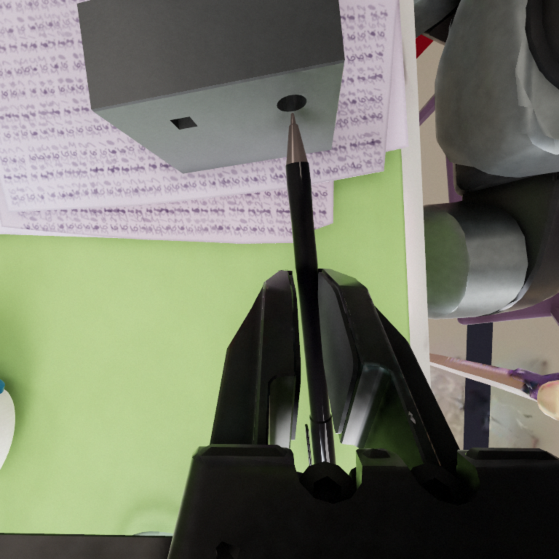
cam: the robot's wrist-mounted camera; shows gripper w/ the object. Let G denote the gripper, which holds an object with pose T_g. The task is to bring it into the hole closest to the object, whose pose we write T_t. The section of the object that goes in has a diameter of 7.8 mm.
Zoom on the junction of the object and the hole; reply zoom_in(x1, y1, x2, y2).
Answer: zoom_in(230, 80, 370, 220)
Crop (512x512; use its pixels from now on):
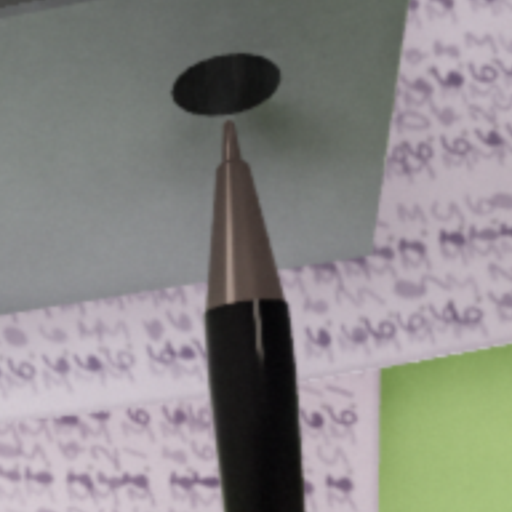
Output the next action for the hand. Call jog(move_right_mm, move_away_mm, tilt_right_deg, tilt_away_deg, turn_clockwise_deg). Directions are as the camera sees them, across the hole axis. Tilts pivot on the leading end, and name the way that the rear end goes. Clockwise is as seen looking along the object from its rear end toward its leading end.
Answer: jog(0.2, -2.3, 1, -8, 0)
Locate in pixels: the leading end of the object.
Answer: [228, 119]
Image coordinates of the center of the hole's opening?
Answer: [226, 86]
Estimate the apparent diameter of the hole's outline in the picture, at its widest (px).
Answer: 111
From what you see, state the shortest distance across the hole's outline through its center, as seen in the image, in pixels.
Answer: 60
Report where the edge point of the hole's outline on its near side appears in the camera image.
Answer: [222, 54]
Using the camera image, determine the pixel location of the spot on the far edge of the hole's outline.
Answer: [229, 114]
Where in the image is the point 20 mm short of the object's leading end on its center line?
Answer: [250, 355]
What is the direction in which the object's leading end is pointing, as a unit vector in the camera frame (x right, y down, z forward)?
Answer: [-0.11, -0.98, -0.17]
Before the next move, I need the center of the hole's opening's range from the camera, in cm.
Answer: 10.8 cm
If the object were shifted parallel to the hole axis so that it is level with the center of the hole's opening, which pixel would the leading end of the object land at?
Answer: [226, 101]
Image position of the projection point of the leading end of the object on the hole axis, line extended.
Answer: [228, 105]
